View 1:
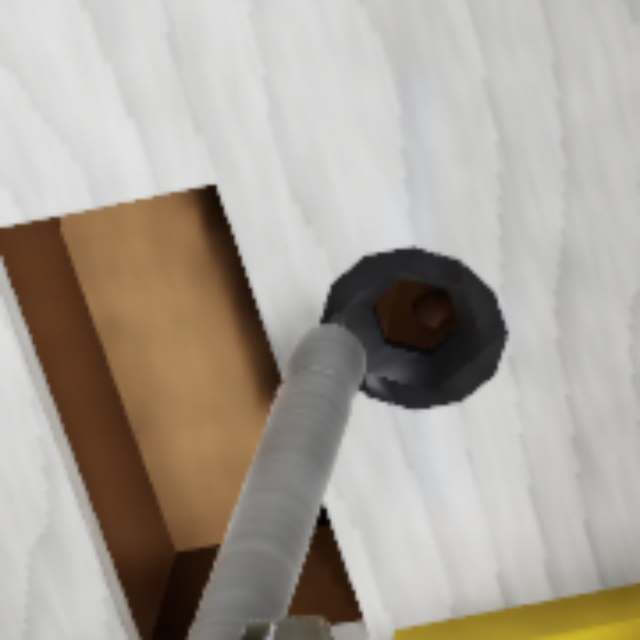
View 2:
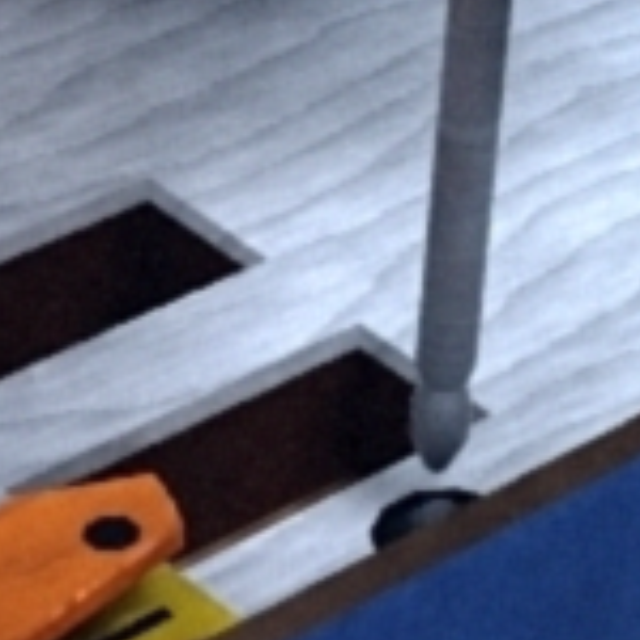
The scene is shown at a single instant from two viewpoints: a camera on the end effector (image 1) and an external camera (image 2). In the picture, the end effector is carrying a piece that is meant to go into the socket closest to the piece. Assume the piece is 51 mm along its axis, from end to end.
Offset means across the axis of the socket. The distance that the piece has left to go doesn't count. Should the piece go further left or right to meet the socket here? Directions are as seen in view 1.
right
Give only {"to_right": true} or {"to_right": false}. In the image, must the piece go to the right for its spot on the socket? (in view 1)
{"to_right": true}
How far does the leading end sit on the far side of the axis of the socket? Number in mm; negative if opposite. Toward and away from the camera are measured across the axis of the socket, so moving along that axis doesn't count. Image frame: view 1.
0
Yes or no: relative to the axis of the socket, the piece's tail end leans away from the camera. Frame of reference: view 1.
No
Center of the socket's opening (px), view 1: (413, 329)
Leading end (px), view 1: (336, 336)
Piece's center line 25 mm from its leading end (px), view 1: (257, 569)
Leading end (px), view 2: (435, 467)
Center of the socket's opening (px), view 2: (448, 536)
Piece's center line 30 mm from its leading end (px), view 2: (474, 59)
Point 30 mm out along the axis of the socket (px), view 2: (467, 141)
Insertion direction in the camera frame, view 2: [-0.08, 0.88, 0.46]
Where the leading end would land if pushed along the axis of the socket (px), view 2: (434, 499)
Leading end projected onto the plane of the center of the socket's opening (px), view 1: (342, 312)
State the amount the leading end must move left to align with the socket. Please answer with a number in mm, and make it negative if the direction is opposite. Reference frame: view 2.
-1
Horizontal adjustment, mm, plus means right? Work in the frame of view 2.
1 mm
